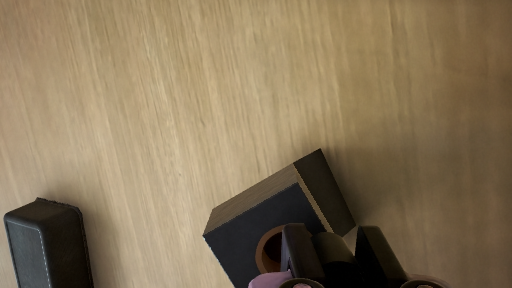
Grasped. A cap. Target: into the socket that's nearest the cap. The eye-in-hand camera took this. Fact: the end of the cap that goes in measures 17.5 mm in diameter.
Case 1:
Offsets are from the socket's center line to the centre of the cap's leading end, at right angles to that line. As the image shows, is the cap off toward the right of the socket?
Yes
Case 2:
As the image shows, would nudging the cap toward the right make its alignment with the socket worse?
Yes
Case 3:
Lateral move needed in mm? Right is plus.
-12 mm
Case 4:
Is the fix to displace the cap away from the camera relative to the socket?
Yes
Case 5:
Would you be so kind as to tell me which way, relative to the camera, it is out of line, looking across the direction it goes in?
Toward the camera
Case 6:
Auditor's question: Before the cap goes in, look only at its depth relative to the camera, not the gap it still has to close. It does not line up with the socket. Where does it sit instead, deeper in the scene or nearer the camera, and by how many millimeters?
Nearer the camera, 2 mm
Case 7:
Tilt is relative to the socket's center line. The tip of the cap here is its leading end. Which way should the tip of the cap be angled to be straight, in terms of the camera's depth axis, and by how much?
Away from the camera, 8°
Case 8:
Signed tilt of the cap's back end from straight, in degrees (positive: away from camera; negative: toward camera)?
+8°
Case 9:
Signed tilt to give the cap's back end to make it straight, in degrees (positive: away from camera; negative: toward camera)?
-8°
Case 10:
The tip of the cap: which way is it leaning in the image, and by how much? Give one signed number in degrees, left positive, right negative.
2°
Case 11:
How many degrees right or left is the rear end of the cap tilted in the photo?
2° right.
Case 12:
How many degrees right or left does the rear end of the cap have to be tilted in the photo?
2° left.
